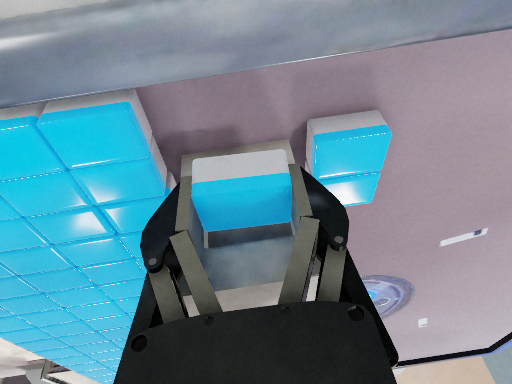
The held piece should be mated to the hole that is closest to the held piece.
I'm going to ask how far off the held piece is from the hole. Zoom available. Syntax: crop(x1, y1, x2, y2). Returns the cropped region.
crop(200, 120, 390, 310)
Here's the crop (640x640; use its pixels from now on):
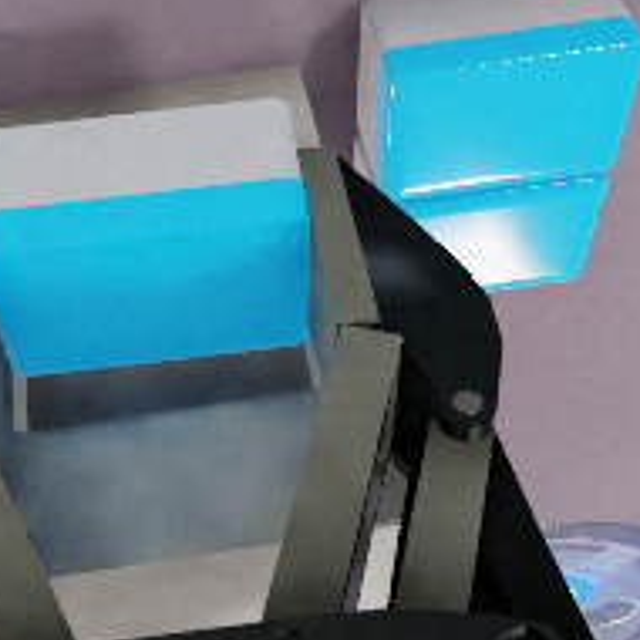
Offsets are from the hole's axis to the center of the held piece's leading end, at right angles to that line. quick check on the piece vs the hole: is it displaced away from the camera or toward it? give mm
away from the camera, 8 mm
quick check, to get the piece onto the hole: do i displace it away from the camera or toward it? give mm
toward the camera, 8 mm
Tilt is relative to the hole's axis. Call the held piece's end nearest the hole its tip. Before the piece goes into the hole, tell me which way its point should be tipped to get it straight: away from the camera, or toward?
Toward
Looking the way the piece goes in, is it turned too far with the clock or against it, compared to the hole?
With it
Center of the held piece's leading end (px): [155, 301]
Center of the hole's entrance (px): [160, 344]
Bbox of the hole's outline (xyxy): [11, 261, 323, 435]
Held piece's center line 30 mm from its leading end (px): [138, 197]
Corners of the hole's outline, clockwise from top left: [11, 303], [292, 261], [323, 388], [13, 435]
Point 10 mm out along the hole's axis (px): [153, 310]
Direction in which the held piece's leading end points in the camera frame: [0.07, 0.60, 0.80]
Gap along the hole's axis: 2 mm
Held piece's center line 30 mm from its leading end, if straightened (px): [134, 186]
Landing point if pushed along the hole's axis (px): [157, 309]
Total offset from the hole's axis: 8 mm
